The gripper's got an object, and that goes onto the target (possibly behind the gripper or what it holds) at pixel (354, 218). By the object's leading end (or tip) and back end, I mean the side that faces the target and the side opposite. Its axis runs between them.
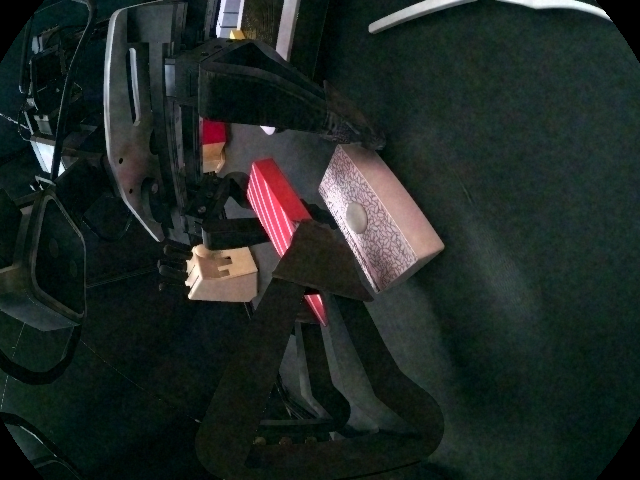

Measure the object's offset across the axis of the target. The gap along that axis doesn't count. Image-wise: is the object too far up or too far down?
Too far down
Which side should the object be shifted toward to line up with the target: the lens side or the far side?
the lens side
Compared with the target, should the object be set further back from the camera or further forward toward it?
Further forward
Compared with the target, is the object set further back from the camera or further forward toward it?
Further back
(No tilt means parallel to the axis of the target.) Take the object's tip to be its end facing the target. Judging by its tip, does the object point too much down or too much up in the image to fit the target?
up
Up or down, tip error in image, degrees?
Up 6°
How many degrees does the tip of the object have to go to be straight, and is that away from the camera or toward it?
6°, toward the camera
